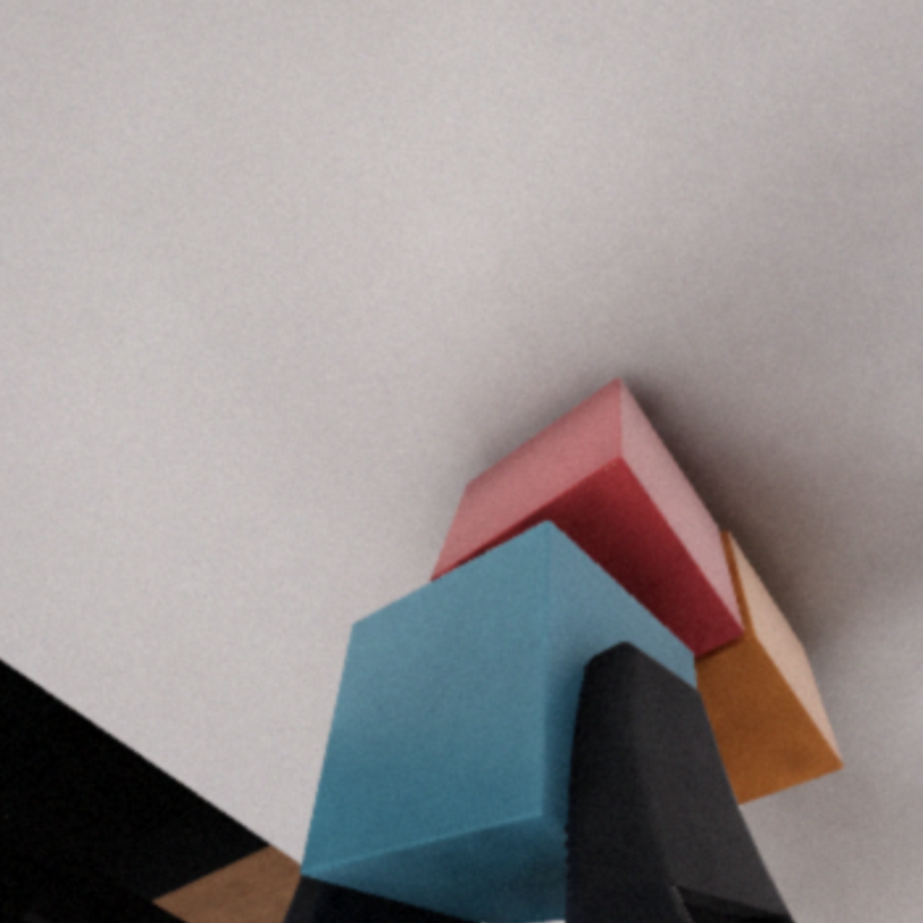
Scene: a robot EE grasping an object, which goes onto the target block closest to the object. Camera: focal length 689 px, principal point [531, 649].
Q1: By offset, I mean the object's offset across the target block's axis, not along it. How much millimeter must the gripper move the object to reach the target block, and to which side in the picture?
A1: 10 mm to the right

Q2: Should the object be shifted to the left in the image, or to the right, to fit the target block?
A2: It should be shifted to the right.

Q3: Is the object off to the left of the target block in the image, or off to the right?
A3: It's off to the left.

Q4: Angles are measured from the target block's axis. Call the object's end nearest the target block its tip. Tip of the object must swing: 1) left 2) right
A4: 2

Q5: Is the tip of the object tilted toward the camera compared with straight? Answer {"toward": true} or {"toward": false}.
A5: {"toward": true}
